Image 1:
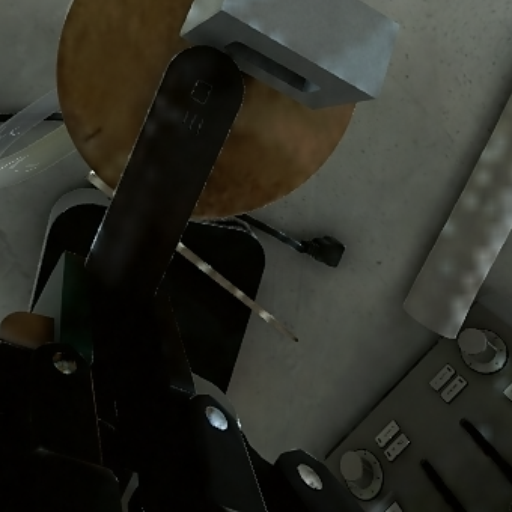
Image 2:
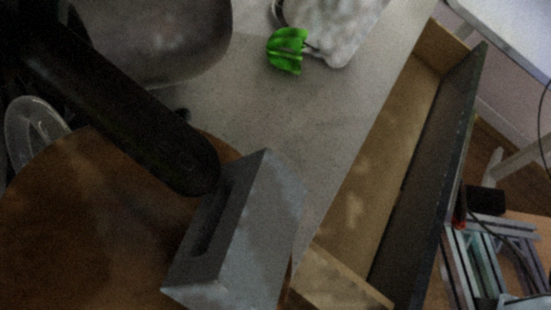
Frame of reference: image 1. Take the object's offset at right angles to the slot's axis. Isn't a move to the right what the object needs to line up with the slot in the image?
Yes
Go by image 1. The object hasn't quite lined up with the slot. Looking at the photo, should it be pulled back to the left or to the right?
It should be pulled back to the right.
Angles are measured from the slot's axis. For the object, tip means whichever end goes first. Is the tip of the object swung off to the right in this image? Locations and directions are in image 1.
Yes.
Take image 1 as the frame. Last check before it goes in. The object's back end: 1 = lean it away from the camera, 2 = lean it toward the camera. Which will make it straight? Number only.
2
